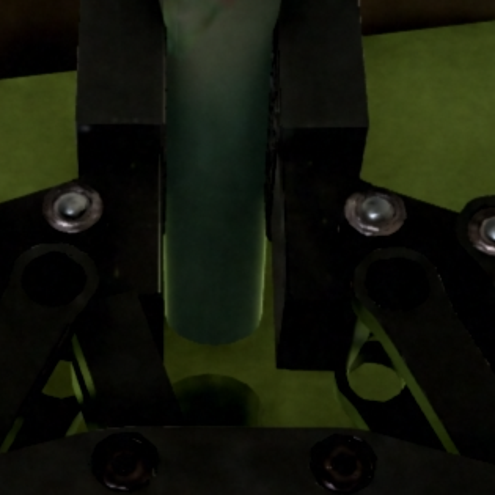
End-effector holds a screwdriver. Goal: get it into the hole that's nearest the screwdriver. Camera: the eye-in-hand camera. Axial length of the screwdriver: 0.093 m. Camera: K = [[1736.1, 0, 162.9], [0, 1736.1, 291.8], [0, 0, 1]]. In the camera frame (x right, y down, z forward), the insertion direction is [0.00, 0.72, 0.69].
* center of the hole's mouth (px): (210, 411)
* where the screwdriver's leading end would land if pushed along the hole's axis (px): (211, 407)
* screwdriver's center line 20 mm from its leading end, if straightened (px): (217, 172)
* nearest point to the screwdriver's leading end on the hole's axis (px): (212, 326)
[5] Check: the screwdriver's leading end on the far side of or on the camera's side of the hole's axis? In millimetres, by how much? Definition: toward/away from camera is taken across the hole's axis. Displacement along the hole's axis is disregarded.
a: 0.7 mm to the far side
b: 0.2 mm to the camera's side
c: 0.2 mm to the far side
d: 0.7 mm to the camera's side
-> a
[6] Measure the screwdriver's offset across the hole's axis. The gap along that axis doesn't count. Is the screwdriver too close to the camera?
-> No.
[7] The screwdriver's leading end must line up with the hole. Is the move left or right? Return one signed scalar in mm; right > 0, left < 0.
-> -0.1
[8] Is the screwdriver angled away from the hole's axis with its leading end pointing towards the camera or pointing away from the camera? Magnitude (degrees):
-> 5° towards
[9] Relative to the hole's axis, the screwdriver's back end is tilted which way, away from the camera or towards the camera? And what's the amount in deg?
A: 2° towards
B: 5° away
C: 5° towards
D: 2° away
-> B
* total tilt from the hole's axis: 5°
